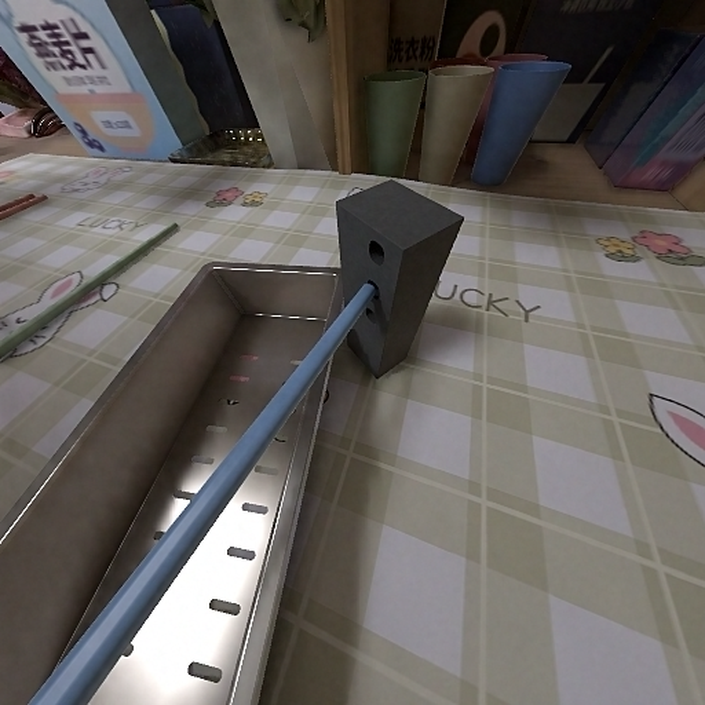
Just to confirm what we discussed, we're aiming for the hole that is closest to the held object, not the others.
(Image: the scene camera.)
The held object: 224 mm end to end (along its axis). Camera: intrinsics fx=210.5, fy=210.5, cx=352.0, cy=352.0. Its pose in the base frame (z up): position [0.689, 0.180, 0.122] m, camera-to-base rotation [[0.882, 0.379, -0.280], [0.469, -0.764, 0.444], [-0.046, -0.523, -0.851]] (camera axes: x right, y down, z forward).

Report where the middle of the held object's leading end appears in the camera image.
(370, 288)
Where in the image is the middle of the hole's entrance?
(373, 289)
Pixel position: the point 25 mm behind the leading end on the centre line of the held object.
(333, 337)
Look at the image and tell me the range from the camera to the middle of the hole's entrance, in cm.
8.2 cm
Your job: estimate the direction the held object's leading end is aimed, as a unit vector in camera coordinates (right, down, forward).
[0.50, -0.75, 0.44]
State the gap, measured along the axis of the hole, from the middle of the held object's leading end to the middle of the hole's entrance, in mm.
2
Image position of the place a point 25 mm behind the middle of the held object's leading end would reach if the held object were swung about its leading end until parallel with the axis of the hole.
(311, 321)
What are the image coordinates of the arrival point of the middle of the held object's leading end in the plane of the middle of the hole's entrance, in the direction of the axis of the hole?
(373, 286)
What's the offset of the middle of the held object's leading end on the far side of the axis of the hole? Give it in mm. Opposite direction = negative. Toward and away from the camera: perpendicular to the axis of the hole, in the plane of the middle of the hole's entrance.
-1
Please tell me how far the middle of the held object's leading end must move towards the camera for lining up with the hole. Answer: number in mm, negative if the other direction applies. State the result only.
-1
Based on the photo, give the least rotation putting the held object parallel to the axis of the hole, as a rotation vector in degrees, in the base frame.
[1, 0, -23]
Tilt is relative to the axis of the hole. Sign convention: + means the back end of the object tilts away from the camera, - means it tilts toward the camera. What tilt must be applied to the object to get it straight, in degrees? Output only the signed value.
+16
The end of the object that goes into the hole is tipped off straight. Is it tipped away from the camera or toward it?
away
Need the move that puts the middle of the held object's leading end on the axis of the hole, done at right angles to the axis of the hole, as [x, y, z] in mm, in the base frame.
[-0.2, 0.1, -1.8]
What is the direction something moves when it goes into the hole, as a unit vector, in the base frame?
[0.43, 0.90, 0.00]
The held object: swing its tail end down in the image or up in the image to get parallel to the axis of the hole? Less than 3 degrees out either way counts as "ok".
up
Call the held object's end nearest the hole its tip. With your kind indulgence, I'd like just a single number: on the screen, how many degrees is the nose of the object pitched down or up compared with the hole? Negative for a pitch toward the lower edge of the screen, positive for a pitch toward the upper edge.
+17°
